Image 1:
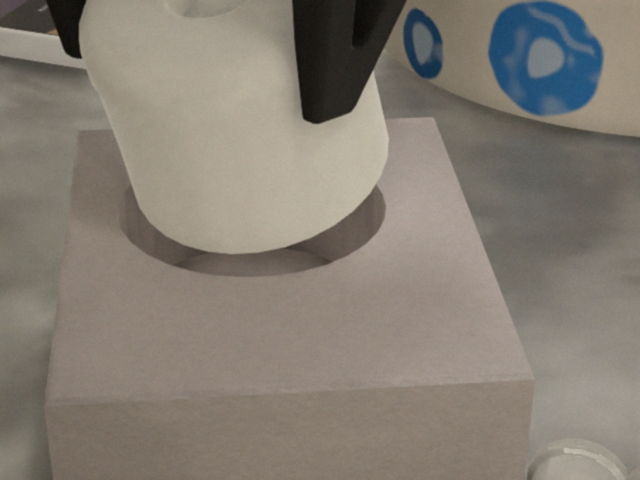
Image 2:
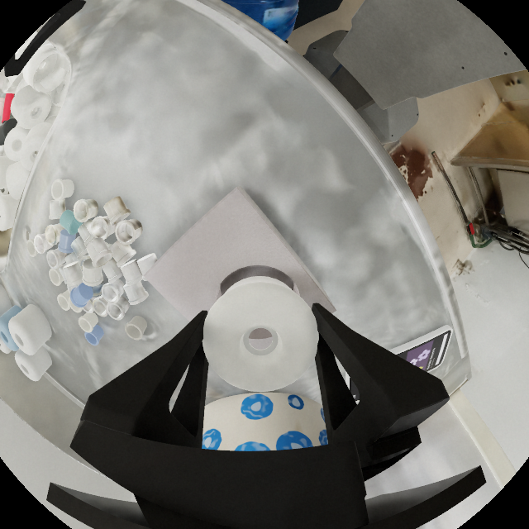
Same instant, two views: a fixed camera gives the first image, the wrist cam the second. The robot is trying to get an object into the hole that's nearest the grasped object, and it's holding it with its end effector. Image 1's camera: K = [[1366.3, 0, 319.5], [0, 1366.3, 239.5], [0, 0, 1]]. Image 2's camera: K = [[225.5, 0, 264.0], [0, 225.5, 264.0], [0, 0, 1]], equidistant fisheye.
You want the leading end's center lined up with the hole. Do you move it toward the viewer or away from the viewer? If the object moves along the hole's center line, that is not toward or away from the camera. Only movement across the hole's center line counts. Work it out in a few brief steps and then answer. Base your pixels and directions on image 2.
Image 2: leading end at [259, 319], hole at [257, 305]
Image 1: leading end at [259, 156], hole at [252, 205]
Let g be the gap along the axis, d the offset away from image 2's camera, and s the offset to the right in image 2
s ≈ 1.0 mm
In image 2 it looks 9.1 mm out along the axis: 0.51 g + 0.86 d - 0.01 s = 9.1
In image 1 it looks 10.7 mm out along the axis: 0.87 g + 0.4 d + 0.28 s = 10.7
Solving: g = 9.8 mm, d = 4.8 mm
So: toward
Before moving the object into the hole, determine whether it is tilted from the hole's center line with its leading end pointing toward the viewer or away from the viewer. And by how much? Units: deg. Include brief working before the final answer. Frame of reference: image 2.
If it were straight, the object would be seen about 34° from end-on
It's seen about 15° from end-on
Its tail end leans 34 - 15 = 19° toward the viewer, so its leading end points away from the viewer
So: away, 19°
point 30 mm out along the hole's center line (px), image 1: [249, 81]
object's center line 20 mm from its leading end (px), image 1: [240, 89]
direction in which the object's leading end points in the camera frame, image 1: [0.17, 0.67, 0.72]
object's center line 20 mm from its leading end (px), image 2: [260, 328]
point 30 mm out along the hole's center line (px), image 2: [258, 332]
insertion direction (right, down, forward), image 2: [-0.04, -0.35, 0.94]
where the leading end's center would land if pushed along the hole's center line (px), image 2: [259, 311]
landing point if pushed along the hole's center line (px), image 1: [260, 195]
